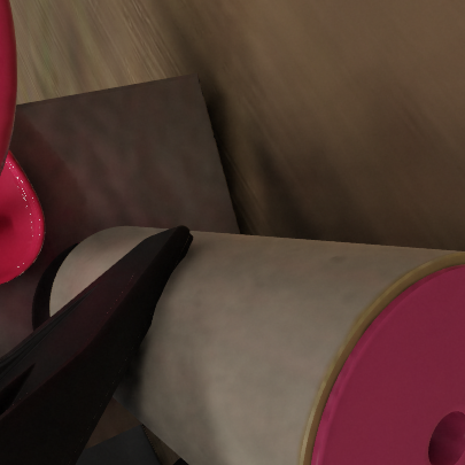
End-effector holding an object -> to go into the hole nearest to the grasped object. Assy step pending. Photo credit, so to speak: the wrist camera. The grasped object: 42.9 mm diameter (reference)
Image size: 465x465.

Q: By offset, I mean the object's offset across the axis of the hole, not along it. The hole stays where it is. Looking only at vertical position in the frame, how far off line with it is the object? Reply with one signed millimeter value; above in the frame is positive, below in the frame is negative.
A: +3.5 mm

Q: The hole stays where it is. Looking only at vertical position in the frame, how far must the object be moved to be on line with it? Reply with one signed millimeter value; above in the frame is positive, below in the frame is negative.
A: -3.5 mm

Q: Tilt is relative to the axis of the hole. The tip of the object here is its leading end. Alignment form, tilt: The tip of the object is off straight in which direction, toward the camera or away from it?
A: The tip is off straight by 4° toward the camera.

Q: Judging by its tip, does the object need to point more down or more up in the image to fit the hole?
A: down

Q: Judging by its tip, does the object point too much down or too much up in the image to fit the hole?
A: up

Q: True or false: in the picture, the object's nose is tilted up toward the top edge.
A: True

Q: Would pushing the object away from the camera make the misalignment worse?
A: Yes
